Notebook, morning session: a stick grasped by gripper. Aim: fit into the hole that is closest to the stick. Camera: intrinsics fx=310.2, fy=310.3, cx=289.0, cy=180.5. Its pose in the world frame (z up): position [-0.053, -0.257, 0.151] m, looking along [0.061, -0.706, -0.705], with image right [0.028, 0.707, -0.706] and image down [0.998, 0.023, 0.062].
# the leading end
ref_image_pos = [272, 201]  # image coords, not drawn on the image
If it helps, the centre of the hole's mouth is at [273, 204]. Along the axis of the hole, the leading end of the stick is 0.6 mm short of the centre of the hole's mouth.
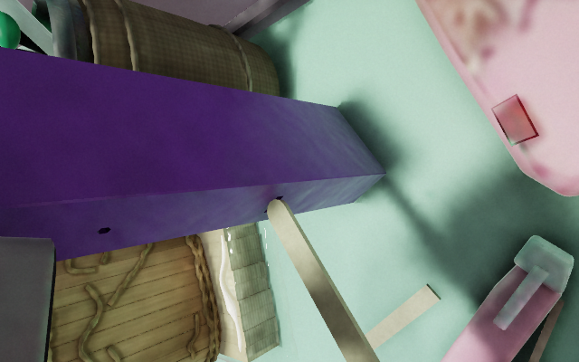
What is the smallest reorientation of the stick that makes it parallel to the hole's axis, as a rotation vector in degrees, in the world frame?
[0, 0, 0]
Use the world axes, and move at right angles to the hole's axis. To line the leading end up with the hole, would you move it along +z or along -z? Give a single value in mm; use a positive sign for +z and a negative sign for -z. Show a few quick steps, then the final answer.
Move right ≈ -0.1 mm, along [-0.45, 0.55, -0.70]
Move farther from the camera ≈ 5.0 mm, along [0.45, -0.54, -0.71]
z: -0.1 × -0.7 + 5.0 × -0.71 = -3.5 mm
Answer: -3.5
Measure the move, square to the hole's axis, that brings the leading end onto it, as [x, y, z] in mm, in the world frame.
[2.3, -2.8, -3.5]
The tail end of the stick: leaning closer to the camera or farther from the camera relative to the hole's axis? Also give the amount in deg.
0 degrees
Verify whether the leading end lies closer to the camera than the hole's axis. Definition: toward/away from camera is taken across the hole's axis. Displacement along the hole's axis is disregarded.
Yes
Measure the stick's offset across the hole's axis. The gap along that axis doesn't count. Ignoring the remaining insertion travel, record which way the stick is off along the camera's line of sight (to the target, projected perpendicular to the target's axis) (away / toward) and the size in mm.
Toward, 5.0 mm
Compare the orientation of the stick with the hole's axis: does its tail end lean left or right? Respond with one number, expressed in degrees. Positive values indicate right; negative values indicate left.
1
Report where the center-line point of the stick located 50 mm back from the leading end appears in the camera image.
[345, 331]
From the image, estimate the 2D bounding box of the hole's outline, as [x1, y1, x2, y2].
[263, 195, 283, 212]
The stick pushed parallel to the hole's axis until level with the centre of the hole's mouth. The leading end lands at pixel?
[271, 200]
